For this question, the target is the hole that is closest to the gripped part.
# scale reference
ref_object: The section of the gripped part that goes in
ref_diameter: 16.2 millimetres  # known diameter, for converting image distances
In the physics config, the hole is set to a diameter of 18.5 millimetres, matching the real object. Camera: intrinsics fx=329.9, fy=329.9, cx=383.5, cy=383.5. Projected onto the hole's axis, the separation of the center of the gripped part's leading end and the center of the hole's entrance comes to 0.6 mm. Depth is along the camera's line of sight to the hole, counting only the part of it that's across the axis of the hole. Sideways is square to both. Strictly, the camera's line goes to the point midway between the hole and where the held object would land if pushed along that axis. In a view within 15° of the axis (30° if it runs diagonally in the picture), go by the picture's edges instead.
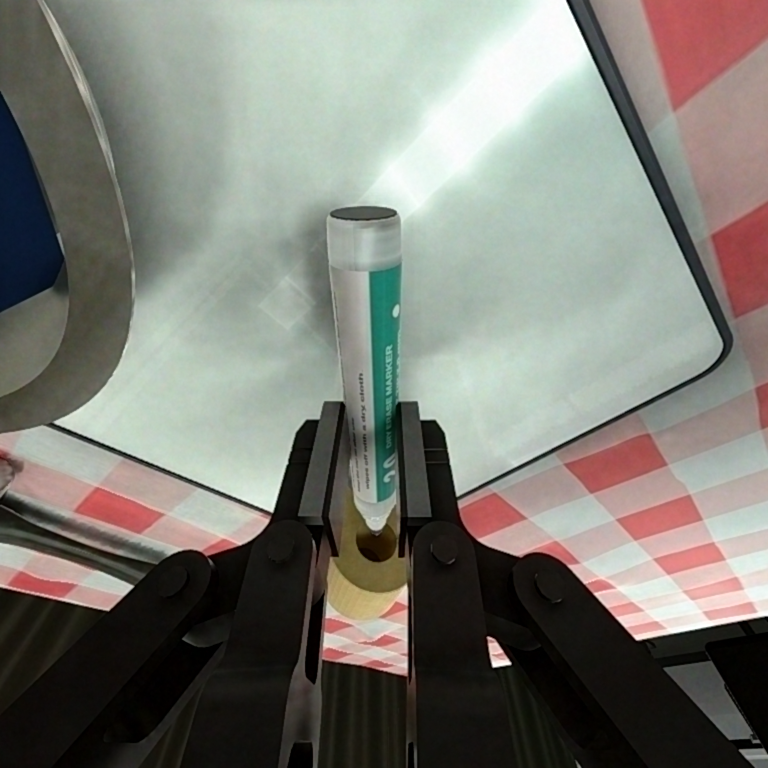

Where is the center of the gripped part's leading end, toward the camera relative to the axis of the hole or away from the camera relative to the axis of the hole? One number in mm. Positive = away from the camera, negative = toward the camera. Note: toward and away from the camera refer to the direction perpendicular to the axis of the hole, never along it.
+2
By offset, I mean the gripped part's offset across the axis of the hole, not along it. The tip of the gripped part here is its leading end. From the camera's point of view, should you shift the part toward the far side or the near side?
The near side
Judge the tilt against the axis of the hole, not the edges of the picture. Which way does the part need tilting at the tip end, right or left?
Left
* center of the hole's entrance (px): (376, 540)
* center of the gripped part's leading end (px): (376, 533)
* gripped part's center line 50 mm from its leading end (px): (373, 458)
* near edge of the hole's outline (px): (367, 559)
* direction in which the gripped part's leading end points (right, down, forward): [0.01, 0.80, 0.61]
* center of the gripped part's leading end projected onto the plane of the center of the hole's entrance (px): (376, 534)
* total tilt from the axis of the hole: 14°
